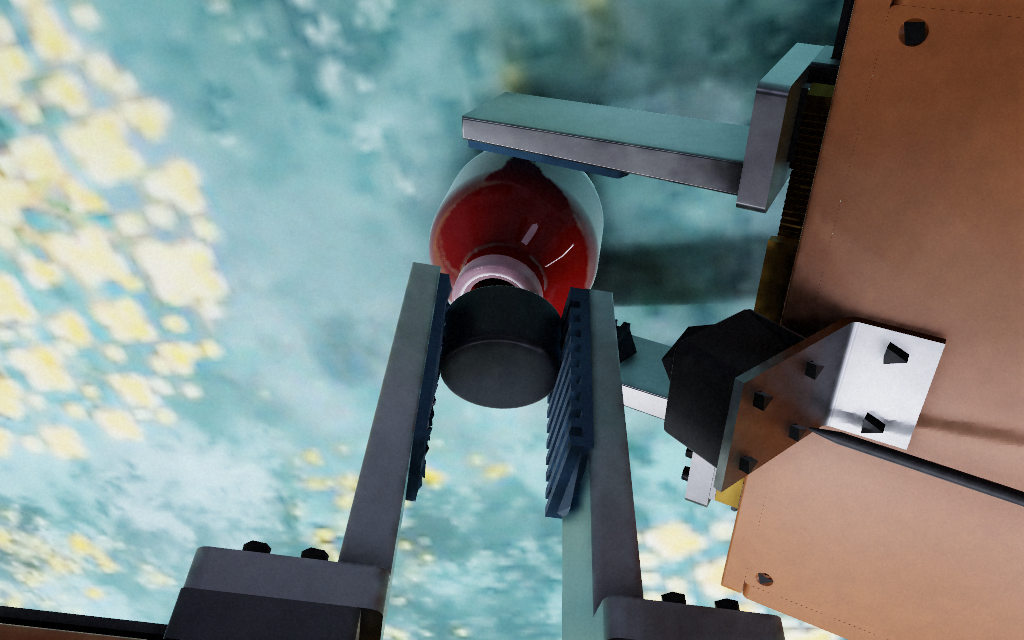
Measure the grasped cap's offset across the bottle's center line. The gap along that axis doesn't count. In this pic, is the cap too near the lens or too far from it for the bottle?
Too near

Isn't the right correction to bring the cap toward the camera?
No

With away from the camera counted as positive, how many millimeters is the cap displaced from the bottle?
-6 mm

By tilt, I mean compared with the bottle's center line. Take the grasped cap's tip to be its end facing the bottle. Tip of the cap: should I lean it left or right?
Right.

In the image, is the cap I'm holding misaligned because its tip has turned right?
No

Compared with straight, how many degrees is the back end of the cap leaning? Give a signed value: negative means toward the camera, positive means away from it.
+14°

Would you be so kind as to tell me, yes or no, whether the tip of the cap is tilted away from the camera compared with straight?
No

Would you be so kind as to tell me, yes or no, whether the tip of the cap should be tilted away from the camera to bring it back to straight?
Yes

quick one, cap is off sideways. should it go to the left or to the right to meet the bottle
to the left

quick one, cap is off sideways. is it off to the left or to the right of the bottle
to the right
